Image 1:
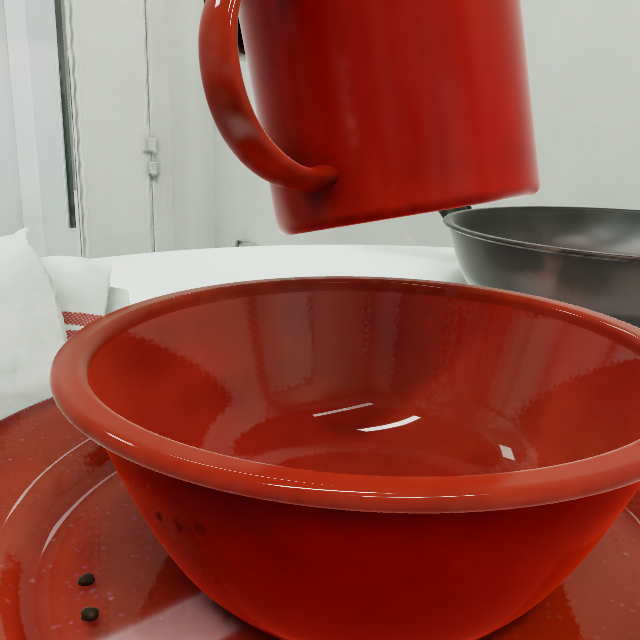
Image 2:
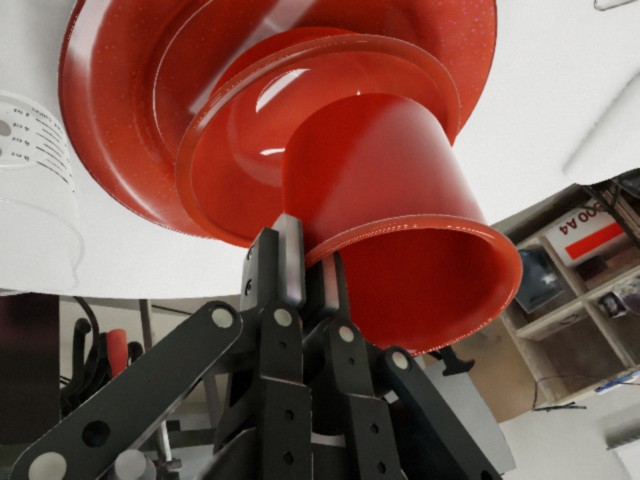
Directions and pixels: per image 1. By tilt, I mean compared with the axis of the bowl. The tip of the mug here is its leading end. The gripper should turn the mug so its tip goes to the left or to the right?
So the tip goes to the left.
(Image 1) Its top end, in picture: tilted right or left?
left
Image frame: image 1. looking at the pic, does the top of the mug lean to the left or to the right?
left
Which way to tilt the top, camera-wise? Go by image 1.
Toward the camera.
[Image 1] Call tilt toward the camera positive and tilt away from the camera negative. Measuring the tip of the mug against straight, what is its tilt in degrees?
+7°
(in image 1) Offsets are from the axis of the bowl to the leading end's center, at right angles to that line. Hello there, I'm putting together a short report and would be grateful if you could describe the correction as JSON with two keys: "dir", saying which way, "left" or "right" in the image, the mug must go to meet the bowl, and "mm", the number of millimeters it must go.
{"dir": "left", "mm": 8.0}
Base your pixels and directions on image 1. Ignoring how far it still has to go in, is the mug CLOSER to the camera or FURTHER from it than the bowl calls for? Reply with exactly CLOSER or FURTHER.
FURTHER
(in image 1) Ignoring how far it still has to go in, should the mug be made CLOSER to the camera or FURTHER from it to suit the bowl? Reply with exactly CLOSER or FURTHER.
CLOSER
